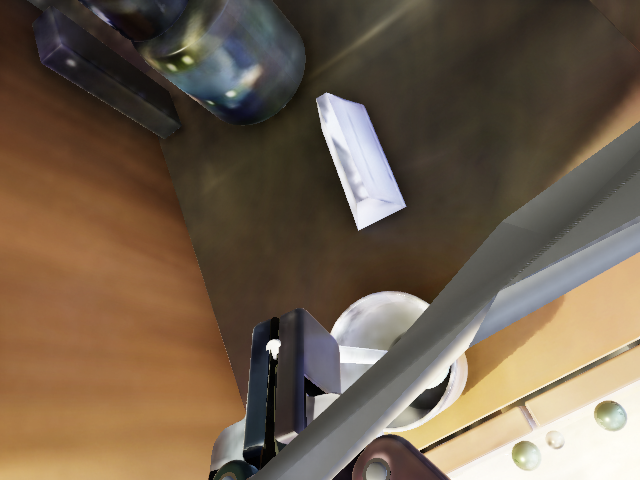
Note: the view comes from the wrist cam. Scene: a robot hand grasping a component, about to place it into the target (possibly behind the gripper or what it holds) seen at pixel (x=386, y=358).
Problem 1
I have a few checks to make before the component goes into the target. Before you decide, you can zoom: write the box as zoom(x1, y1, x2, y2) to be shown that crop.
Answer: zoom(270, 120, 630, 480)
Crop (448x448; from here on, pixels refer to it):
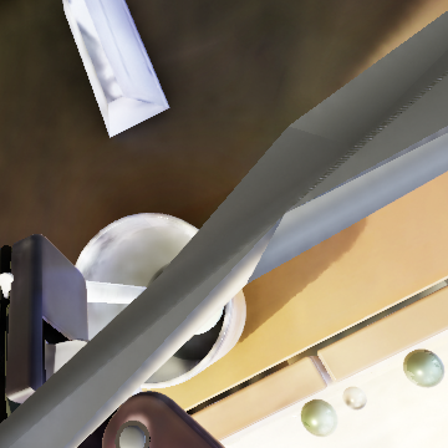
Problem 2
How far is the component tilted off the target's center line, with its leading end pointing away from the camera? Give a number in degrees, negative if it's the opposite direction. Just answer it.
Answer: 1
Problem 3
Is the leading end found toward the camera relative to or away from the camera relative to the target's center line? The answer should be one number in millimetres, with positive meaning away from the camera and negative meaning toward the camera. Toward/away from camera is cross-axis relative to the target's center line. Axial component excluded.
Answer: -18.7
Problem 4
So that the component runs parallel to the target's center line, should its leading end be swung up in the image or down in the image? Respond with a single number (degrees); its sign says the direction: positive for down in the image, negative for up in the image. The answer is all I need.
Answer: 3
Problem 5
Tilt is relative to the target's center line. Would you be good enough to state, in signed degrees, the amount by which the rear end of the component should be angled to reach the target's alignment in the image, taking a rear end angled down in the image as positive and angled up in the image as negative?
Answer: -3°
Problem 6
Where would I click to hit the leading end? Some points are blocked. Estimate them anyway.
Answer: (190, 299)
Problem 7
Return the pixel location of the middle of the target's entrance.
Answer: (145, 297)
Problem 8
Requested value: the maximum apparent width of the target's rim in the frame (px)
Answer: 165 px
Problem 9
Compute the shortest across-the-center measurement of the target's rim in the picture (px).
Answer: 153 px
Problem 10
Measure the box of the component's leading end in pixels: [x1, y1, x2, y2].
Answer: [157, 264, 224, 334]
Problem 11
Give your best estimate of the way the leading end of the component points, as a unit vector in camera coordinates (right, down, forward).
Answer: [0.45, 0.21, 0.87]
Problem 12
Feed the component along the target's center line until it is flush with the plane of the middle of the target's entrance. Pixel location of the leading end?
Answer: (192, 299)
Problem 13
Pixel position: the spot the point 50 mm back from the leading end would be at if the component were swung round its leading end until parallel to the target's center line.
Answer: (144, 286)
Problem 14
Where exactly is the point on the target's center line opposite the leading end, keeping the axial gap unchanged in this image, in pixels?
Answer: (142, 296)
